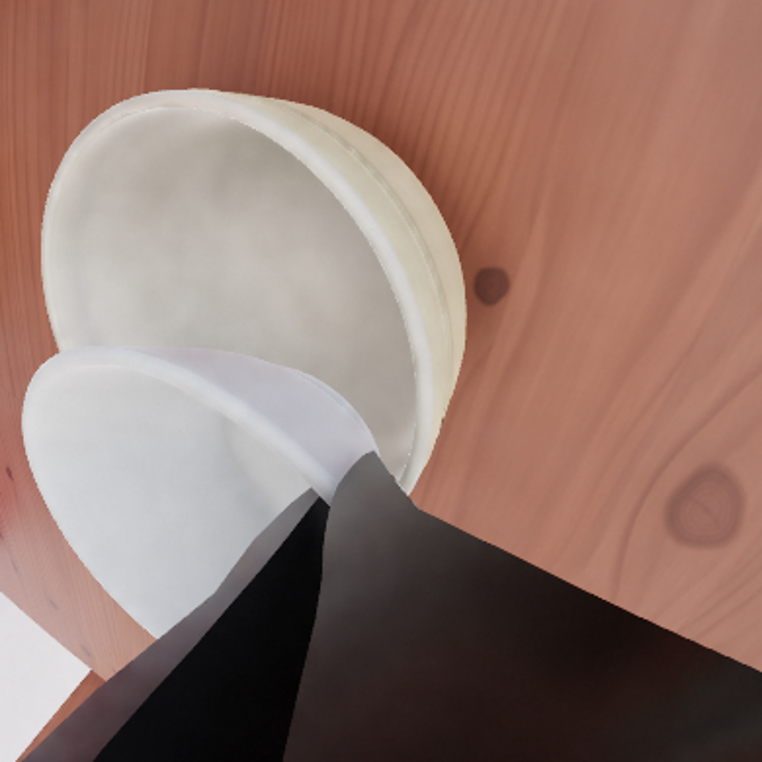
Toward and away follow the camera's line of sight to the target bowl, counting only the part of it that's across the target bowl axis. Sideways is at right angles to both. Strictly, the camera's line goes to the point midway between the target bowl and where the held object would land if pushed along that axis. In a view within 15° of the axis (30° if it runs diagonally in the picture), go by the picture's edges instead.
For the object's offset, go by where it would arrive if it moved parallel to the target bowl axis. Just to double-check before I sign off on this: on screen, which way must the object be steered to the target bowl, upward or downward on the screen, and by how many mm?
Upward, 30.6 mm
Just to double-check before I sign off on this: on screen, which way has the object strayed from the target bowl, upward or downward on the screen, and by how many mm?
Downward, 30.6 mm
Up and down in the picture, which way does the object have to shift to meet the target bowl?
Up
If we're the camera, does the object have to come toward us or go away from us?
away from us
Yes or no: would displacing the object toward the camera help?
No
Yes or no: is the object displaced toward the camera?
Yes
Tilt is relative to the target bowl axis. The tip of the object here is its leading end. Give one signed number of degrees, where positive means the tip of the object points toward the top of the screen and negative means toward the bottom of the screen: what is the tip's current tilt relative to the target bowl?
4
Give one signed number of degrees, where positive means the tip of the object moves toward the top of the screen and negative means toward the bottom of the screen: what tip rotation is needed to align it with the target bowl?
-4
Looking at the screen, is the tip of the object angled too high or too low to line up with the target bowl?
Too high
